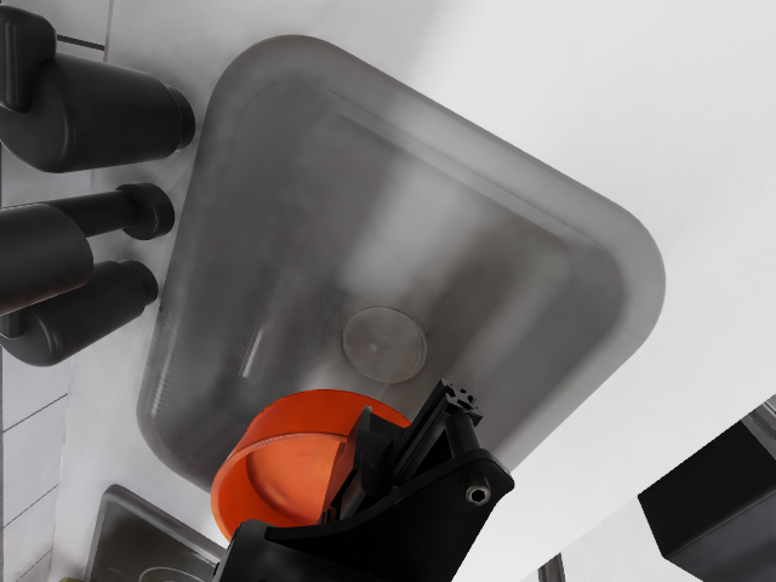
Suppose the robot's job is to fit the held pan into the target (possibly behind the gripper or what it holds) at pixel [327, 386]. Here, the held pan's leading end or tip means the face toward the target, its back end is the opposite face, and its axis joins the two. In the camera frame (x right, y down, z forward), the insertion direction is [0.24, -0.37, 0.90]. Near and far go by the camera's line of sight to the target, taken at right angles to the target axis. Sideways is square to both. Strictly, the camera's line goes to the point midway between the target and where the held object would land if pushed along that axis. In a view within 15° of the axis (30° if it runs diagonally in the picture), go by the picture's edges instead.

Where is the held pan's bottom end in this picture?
(333, 465)
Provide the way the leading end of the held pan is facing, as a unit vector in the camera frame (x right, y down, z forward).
[0.02, -0.41, 0.91]
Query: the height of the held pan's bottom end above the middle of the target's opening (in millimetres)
10.5 mm
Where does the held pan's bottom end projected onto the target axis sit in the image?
(318, 401)
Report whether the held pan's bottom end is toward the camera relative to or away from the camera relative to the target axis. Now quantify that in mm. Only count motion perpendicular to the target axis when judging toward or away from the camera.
Away, 30.1 mm
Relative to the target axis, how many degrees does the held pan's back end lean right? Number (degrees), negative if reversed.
12
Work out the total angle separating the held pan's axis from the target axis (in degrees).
13°
